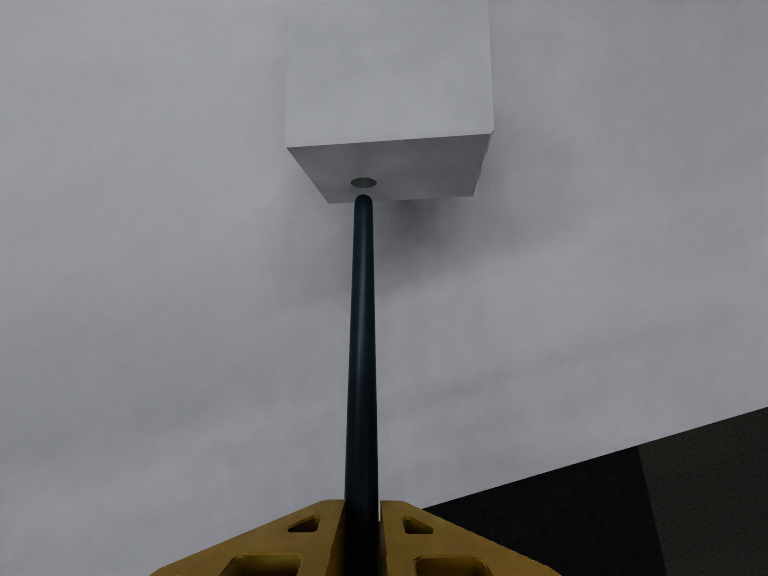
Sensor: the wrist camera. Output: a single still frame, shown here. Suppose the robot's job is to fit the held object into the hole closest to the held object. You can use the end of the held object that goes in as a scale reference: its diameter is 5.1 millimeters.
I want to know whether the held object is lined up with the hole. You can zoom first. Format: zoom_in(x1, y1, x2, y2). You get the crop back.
zoom_in(250, 140, 420, 310)
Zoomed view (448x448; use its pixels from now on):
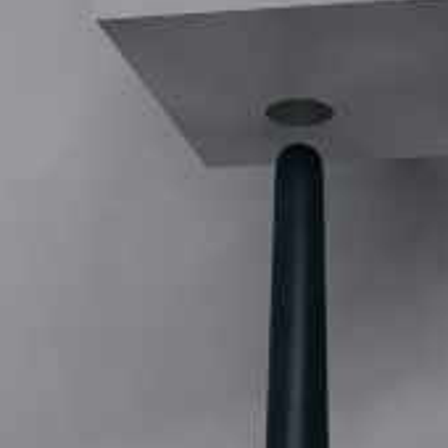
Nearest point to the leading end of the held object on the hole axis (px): [299, 136]
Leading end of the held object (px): [299, 146]
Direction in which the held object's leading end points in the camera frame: [0.00, -0.98, 0.18]
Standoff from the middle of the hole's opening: 2.2 mm
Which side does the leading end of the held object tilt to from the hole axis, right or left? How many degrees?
0 deg
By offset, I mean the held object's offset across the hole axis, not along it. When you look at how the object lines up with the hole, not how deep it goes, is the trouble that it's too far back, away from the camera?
Yes
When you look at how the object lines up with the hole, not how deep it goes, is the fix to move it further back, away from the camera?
No
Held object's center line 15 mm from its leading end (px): [298, 303]
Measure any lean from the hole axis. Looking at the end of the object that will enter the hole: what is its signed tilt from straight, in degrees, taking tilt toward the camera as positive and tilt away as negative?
-2°
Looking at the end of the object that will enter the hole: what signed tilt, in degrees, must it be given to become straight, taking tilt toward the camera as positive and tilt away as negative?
2°
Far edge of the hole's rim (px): [299, 126]
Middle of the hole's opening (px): [299, 113]
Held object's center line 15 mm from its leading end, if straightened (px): [299, 304]
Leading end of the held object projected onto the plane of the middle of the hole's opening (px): [299, 123]
